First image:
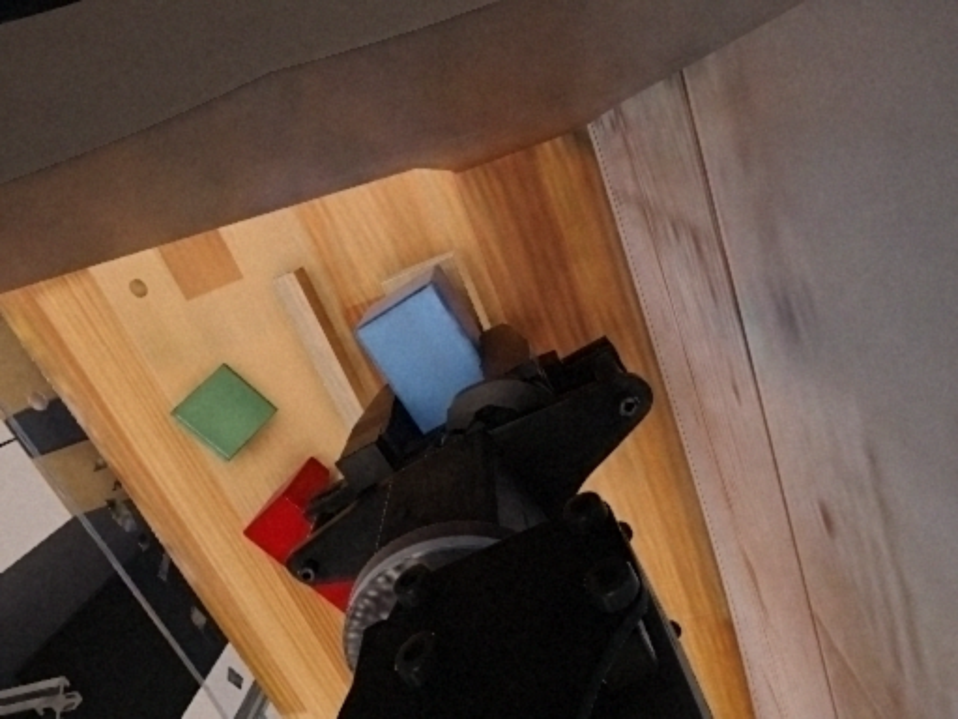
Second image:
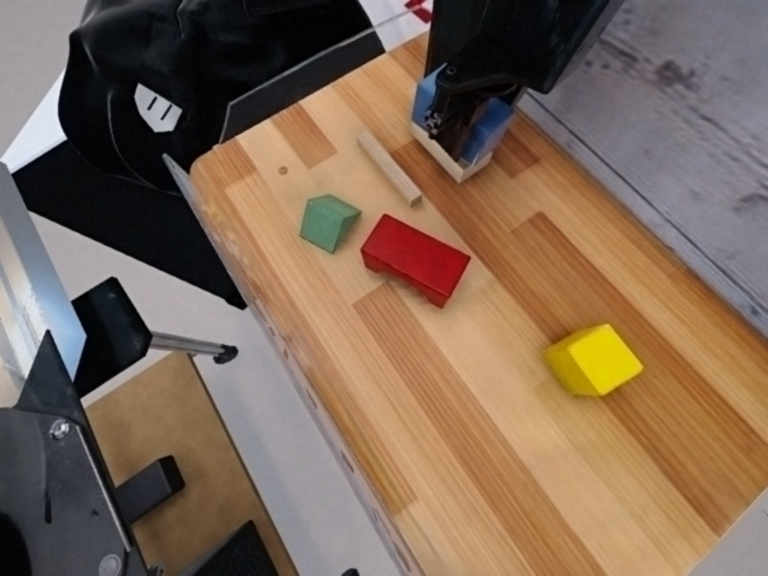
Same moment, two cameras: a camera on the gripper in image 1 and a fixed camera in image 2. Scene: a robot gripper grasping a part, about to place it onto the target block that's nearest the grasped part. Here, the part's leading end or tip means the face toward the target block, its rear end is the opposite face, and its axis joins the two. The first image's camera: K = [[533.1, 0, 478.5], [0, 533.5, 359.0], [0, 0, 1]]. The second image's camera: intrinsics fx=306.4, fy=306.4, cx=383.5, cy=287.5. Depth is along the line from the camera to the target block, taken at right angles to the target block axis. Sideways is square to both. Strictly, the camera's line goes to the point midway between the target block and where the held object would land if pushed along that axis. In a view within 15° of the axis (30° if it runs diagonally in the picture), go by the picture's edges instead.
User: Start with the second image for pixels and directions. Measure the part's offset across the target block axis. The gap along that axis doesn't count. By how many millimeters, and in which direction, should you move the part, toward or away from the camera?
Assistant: 2.5 mm away from the camera

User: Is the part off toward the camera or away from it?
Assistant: toward

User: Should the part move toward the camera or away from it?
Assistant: away

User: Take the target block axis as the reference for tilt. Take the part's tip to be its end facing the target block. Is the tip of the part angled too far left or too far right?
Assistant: Too far left

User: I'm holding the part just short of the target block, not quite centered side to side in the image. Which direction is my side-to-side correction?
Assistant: Leftward.

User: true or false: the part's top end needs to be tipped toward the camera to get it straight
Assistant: true

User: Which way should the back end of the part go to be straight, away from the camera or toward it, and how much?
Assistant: Toward the camera, 5 degrees.

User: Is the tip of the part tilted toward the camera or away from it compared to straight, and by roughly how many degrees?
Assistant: Toward the camera, 5°

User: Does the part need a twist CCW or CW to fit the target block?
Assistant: It needs a 9° twist CW.

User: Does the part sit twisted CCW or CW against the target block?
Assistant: It sits twisted 9° CCW.

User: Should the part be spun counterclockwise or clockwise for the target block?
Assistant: Clockwise
